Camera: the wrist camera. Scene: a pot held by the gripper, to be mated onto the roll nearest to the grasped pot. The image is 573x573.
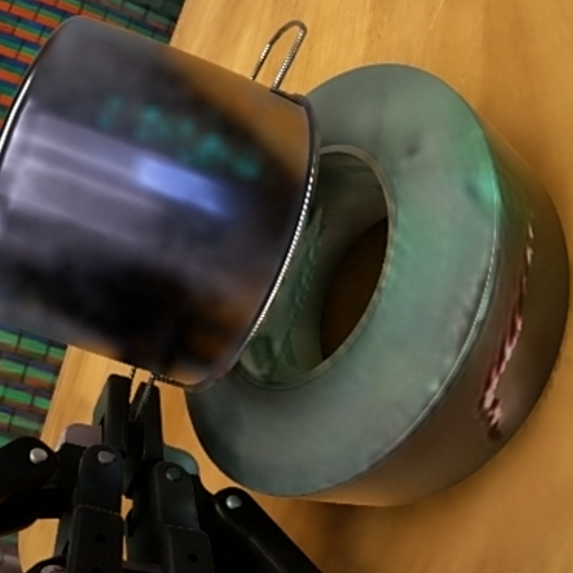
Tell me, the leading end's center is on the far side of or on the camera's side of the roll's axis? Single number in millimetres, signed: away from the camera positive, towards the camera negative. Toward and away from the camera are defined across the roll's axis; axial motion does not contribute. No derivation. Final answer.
5.6

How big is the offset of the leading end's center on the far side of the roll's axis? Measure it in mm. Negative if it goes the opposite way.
5.6

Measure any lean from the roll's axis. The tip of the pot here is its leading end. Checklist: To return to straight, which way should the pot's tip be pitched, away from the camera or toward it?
The tip should be pitched 12° away from the camera.
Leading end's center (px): (237, 240)
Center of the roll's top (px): (296, 261)
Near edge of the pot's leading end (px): (292, 266)
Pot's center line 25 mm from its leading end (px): (160, 210)
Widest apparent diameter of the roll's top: 457 px
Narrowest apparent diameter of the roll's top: 283 px
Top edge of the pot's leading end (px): (291, 97)
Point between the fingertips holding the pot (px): (125, 400)
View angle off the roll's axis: 55°
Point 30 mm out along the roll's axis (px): (215, 226)
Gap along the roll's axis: 18.9 mm
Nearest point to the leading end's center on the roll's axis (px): (247, 239)
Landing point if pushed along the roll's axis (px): (285, 261)
